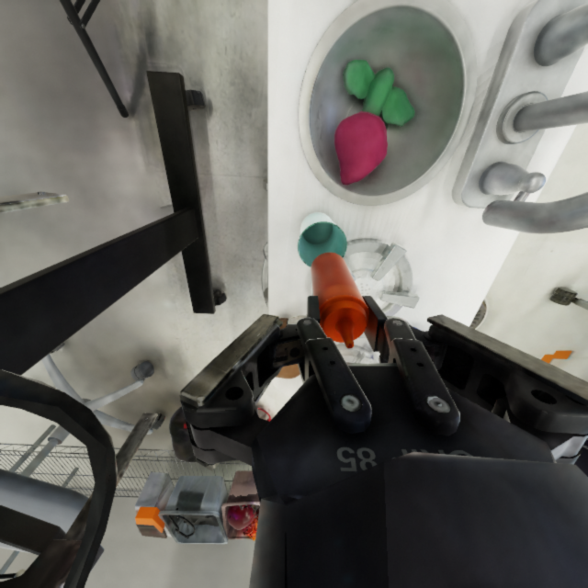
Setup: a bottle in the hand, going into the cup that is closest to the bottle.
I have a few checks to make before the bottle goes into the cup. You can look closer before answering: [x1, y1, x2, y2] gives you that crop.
[240, 220, 420, 400]
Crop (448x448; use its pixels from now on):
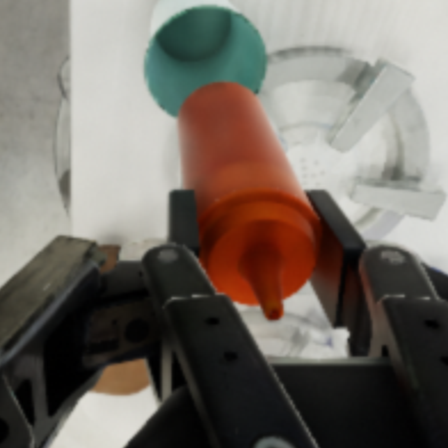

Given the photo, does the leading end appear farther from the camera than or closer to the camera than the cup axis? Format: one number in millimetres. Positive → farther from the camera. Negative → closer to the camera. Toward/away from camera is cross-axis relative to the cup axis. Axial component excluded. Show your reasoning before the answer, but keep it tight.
Leading end at (220, 122), cup at (205, 68)
Gap along the axis ≈ 8.3 mm
Pushed straight in, it lands at (217, 113)
Its miss has a component of 47.0 px farther from the camera
Scale that way ≈ 2.4 px/mm
Offset = 47.0 / 2.4 = 19.6 mm
Answer: 19.6

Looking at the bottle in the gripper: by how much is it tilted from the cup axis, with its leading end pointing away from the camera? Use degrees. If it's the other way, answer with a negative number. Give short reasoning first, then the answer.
Leading end at (220, 122)
50 mm back along its center line: (238, 185)
If it were straight, that would be at (238, 186)
The difference has a component of 1.2 px closer to the camera
At about 2.76 px/mm, that's 1.2 / 2.76 = 0.4 mm
Its rear end leans asin(0.4 / 50) = 0° that way
Answer: 0

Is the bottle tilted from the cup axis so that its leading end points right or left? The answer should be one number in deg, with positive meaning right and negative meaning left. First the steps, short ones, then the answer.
Leading end at (220, 122)
50 mm back along its center line: (238, 185)
If it were straight, that would be at (238, 186)
The difference has a component of 0.2 px left
At about 3.26 px/mm, that's 0.2 / 3.26 = 0.1 mm
Its rear end leans asin(0.1 / 50) = 0° that way
Answer: 0
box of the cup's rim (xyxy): [147, 8, 264, 122]
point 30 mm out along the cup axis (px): (213, 96)
